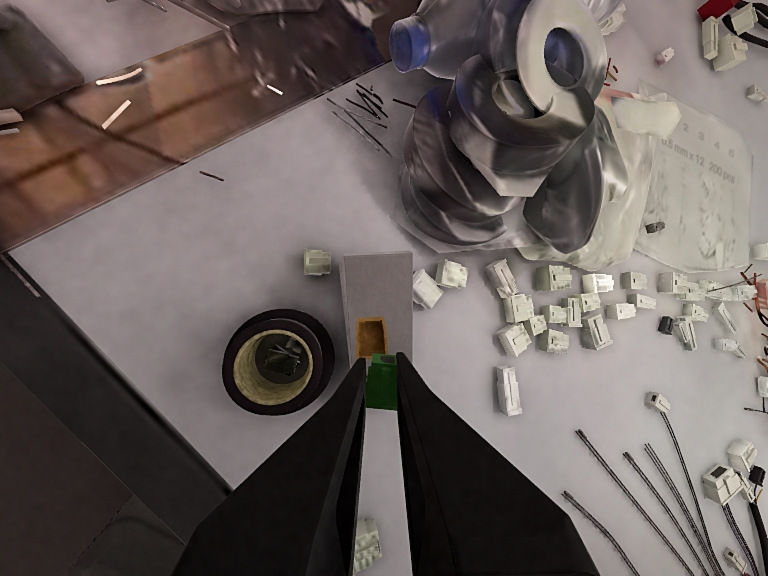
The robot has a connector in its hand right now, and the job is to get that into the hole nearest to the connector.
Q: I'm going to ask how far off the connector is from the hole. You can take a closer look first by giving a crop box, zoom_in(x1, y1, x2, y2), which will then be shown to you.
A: zoom_in(330, 300, 450, 420)
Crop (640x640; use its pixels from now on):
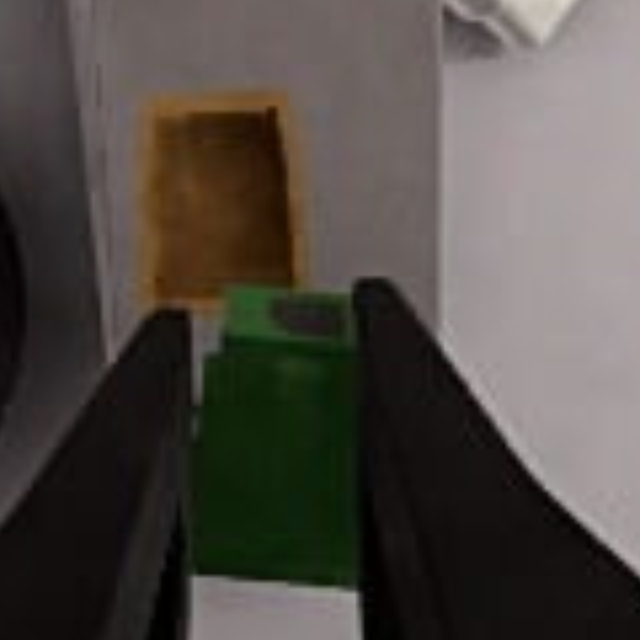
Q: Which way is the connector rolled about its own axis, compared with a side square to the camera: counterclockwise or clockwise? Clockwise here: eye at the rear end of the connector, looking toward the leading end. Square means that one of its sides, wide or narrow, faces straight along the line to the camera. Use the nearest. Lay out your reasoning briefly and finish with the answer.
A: Across its leading end, its midline runs from x=201, y=388 to x=368, y=406
Square to the camera, that would run from x=200, y=399 to x=369, y=395
So it's rolled about 8° clockwise
=> Clockwise
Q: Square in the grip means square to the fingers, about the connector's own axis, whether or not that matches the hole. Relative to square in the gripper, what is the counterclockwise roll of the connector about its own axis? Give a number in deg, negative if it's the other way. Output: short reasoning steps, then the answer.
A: Across its leading end, its midline runs from x=201, y=388 to x=368, y=406
Square in the fingers, that would run from x=200, y=398 to x=369, y=396
So it's rolled about 8° clockwise
=> -8
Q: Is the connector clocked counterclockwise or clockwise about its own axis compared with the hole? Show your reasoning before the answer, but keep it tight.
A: Across its leading end, its midline runs from x=201, y=388 to x=368, y=406
Matched to the hole, that would run from x=200, y=400 to x=369, y=394
So it's rolled about 9° clockwise
=> Clockwise
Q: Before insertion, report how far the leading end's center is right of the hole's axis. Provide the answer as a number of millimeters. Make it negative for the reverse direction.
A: 3.2
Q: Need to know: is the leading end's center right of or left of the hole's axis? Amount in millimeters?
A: Right, 3.2 mm
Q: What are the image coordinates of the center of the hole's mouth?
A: x=221, y=206
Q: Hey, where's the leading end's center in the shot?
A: x=284, y=397
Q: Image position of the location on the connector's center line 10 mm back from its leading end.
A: x=286, y=476
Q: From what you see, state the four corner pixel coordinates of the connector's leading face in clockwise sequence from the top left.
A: x=215, y=276, x=386, y=295, x=350, y=511, x=187, y=495
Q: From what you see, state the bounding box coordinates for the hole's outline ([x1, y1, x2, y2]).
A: [150, 109, 295, 301]
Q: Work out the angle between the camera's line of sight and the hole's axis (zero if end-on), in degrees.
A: 26 deg
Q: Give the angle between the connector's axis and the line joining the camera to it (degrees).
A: 35 deg
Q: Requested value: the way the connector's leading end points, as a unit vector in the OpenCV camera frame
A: [-0.01, -0.28, 0.96]
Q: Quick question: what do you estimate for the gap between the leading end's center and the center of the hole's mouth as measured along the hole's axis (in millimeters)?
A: 35.9 mm
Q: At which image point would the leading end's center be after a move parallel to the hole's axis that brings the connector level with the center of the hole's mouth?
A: x=250, y=204
